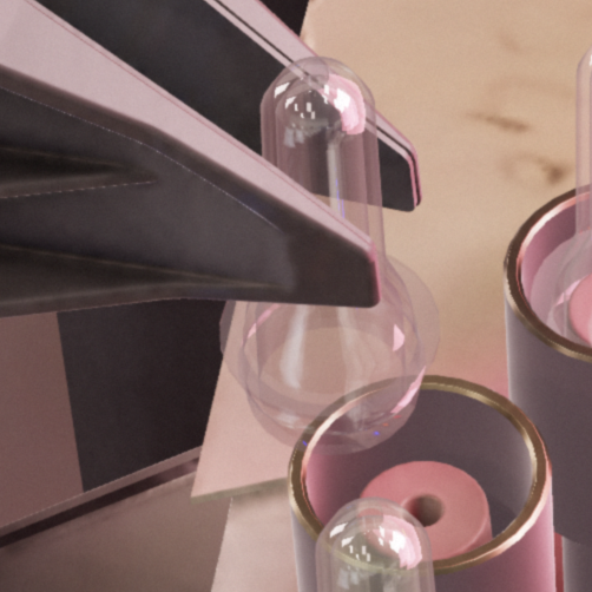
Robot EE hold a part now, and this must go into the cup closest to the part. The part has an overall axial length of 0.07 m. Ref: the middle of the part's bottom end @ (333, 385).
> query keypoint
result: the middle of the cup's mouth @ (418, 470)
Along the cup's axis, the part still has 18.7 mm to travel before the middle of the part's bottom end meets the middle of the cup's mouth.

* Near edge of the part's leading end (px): (337, 455)
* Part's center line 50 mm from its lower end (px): (320, 163)
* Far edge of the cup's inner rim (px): (411, 384)
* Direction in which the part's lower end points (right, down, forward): [0.02, 0.61, 0.79]
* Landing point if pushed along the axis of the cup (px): (340, 469)

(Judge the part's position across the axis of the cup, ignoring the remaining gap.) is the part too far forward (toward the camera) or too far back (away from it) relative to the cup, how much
too far back, 1.5 mm

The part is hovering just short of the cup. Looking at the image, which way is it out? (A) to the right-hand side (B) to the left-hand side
B

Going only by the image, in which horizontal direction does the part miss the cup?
Leftward

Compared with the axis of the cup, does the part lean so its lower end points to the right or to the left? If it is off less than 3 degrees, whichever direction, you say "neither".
neither

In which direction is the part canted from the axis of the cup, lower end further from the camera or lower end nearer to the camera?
Further
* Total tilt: 4.2 degrees
